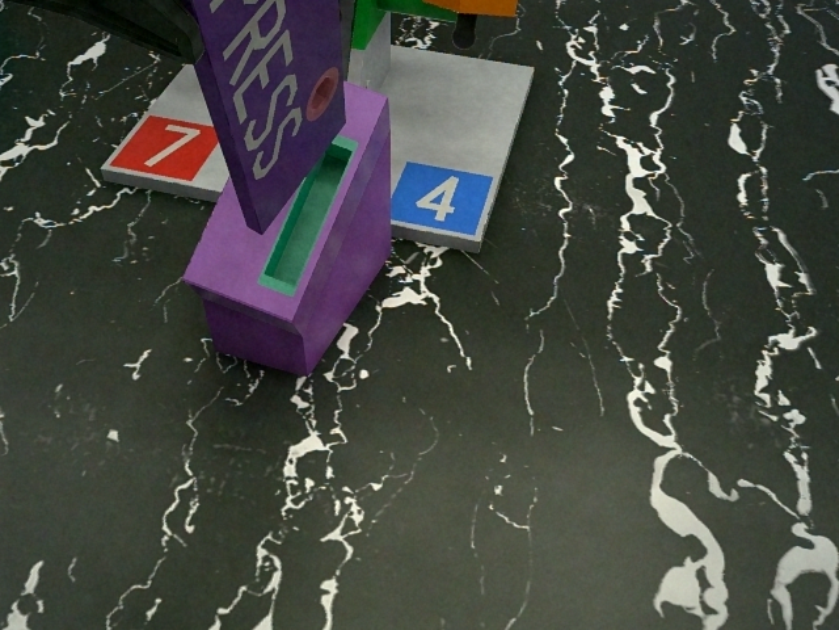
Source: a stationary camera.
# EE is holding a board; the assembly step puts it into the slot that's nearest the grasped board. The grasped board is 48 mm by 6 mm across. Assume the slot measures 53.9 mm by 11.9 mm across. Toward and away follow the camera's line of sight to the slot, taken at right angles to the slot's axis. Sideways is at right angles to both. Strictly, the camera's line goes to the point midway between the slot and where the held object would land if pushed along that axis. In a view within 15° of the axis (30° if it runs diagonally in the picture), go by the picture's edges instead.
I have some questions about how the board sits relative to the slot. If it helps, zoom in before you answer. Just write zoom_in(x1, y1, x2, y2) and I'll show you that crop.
zoom_in(120, 0, 530, 410)
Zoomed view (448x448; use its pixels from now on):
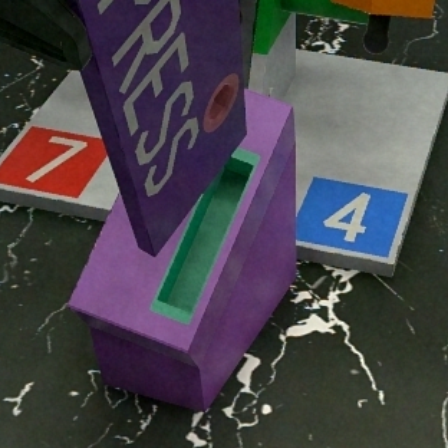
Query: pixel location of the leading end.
[194, 189]
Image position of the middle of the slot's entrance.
[206, 231]
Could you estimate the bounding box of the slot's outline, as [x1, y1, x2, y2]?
[156, 152, 254, 313]
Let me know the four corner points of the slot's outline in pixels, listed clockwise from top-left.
[220, 152], [254, 165], [190, 313], [156, 299]
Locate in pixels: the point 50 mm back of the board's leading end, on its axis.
[176, 88]
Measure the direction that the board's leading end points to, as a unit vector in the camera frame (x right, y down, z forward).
[-0.05, 0.33, 0.94]
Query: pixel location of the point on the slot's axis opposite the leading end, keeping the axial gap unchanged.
[191, 195]
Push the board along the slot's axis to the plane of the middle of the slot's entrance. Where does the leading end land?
[207, 226]
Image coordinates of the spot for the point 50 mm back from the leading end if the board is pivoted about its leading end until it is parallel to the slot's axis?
[165, 115]
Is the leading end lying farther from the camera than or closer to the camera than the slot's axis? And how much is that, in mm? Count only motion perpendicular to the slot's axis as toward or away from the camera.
farther, 1.4 mm
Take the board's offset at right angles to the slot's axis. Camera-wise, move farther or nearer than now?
Nearer
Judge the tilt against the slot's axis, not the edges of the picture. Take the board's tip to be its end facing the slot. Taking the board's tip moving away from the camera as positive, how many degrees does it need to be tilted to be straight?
7°
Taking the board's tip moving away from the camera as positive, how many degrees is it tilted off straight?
-7°
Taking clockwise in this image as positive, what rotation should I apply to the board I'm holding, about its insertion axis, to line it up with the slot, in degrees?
-10°
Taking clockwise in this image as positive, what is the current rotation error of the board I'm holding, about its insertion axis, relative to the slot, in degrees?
+10°
